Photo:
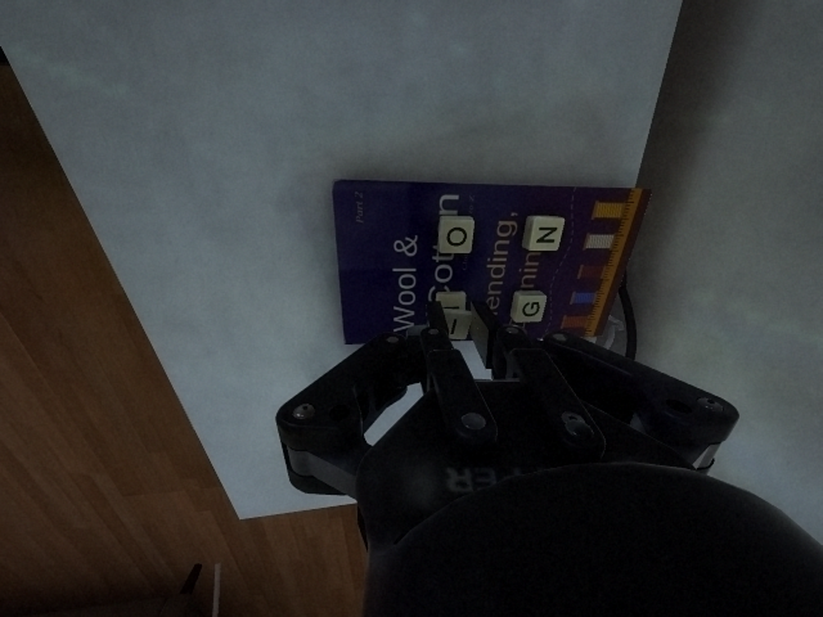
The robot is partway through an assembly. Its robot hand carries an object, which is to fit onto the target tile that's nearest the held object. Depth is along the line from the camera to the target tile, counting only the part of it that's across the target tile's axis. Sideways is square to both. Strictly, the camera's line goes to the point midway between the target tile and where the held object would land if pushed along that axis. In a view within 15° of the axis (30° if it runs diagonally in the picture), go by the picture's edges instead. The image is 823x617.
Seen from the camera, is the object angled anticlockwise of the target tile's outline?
No

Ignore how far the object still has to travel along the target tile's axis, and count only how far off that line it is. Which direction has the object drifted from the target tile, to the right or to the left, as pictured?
It has drifted to the left.

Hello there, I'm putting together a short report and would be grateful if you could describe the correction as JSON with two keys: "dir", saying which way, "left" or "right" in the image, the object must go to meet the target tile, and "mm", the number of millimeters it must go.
{"dir": "right", "mm": 3}

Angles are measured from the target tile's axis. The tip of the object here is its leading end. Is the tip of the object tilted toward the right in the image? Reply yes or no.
yes

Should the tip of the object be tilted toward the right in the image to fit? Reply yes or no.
no

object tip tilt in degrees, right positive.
9

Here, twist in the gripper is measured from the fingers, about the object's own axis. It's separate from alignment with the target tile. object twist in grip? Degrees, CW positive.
+7°

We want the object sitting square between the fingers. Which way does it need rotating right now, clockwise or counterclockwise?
It needs rotating counterclockwise, by 7°.

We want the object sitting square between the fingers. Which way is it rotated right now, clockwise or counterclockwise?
Right now it's rotated clockwise, by 7°.
